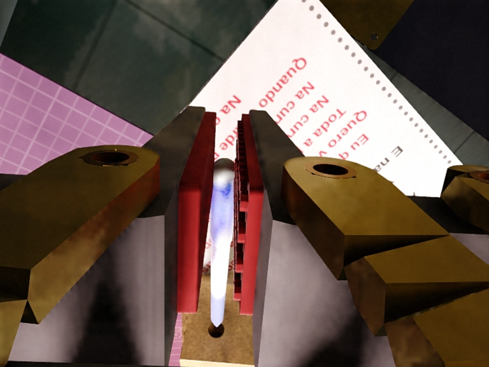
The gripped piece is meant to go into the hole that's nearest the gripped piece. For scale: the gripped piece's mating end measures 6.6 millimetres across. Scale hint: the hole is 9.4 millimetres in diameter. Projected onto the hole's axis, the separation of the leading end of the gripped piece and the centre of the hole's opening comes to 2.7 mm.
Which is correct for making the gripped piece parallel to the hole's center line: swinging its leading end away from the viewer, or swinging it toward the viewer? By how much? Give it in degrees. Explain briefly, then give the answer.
If it were straight, the gripped piece would be seen about 23° from end-on
It's seen about 16° from end-on
Its back end leans 23 - 16 = 7° toward the viewer, so its leading end points away from the viewer
=> Toward, 7°

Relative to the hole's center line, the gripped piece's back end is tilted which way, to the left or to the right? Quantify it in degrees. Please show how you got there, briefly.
Leading end at (216, 325)
50 mm back along its center line: (218, 295)
If it were straight, that would be at (216, 282)
The difference has a component of 1.5 px to the right
At about 2.09 px/mm, that's 1.5 / 2.09 = 0.7 mm
Its back end leans asin(0.7 / 50) = 1° that way, so its leading end points to the left
=> Right, 1°

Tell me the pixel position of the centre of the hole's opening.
(216, 329)

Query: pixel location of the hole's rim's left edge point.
(207, 329)

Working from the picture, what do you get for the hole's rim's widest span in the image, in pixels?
17 px

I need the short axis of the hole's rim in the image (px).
16 px

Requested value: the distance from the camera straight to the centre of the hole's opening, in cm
25.0 cm

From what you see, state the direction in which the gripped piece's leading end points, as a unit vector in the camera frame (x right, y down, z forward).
[-0.07, 0.57, 0.82]

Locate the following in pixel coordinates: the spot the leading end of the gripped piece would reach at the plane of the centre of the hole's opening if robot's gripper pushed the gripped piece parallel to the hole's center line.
(216, 327)
